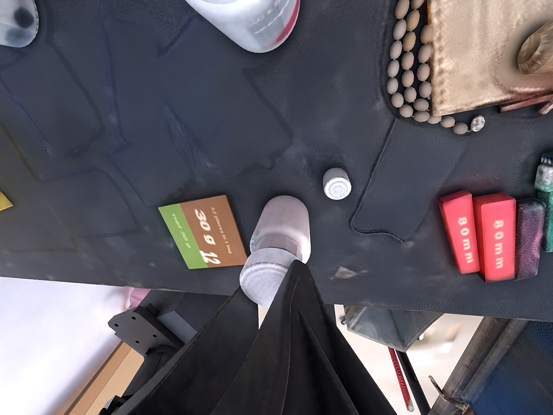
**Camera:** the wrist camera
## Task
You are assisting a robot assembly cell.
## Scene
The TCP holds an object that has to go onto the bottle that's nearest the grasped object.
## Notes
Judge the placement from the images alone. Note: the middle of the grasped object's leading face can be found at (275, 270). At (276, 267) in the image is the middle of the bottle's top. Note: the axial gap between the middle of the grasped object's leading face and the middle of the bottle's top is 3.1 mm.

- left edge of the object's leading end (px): (246, 263)
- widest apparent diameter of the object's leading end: 62 px
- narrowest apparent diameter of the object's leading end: 44 px
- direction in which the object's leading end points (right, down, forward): [0.18, -0.46, 0.87]
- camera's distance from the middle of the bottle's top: 13.8 cm
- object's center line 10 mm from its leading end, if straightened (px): (273, 283)
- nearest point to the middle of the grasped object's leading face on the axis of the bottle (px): (275, 271)
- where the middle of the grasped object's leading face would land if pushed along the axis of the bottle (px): (276, 267)
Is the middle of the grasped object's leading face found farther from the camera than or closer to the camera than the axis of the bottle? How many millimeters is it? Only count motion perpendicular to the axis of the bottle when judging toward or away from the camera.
closer, 0.3 mm
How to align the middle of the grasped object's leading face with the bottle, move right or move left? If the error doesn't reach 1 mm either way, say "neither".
neither
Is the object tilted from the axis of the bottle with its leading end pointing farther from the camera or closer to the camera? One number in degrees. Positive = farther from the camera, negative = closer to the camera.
-1.1
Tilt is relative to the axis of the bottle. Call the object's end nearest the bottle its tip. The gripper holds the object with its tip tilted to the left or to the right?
The tip is tilted to the right.
